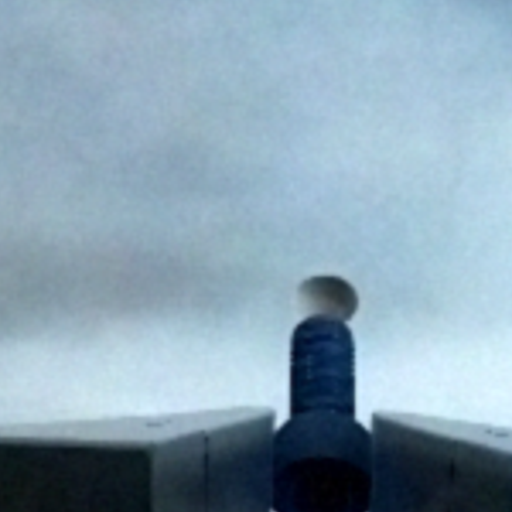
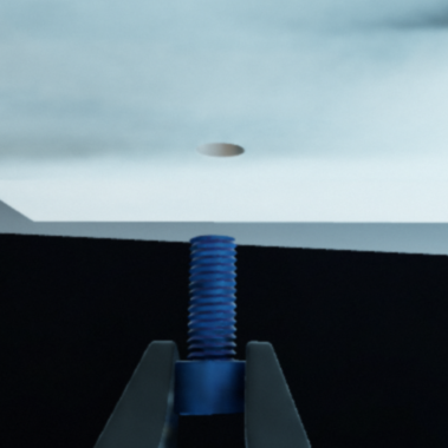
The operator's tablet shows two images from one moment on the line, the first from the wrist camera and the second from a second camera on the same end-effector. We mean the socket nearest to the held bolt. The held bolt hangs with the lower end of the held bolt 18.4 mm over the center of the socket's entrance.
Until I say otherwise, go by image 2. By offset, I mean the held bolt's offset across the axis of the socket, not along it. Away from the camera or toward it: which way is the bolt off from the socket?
toward
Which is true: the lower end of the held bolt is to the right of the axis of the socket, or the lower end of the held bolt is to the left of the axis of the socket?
left
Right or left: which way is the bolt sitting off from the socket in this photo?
left
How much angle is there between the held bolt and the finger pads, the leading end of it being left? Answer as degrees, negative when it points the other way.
0.3
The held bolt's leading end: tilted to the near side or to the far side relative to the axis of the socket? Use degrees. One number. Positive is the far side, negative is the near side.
0.9
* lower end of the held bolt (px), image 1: (322, 339)
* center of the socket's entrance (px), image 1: (324, 302)
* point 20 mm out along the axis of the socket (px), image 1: (323, 399)
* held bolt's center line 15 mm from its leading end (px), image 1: (322, 419)
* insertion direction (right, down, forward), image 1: [0.03, -0.62, 0.79]
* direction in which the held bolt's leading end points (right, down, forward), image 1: [0.03, -0.61, 0.80]
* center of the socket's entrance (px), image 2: (219, 150)
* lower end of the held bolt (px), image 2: (213, 239)
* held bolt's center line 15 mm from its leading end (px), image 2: (211, 330)
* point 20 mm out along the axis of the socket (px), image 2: (218, 257)
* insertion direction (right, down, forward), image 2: [0.00, -0.97, 0.24]
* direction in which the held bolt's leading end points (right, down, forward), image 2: [-0.01, -0.97, 0.25]
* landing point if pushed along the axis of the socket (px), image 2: (215, 135)
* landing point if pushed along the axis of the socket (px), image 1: (324, 251)
